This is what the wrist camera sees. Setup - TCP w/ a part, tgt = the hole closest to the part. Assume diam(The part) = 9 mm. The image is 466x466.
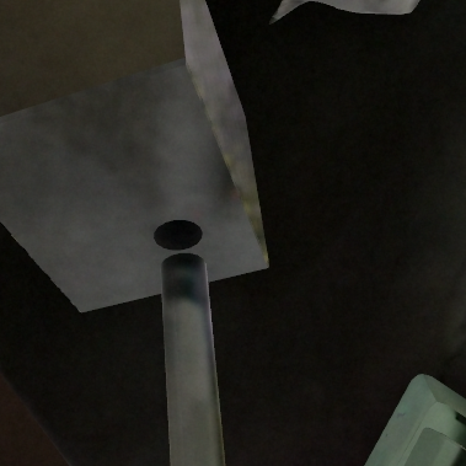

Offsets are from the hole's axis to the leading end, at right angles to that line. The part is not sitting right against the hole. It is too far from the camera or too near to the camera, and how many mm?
Too far from the camera, by 3.7 mm.

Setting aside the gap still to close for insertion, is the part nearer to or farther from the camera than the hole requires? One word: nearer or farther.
farther
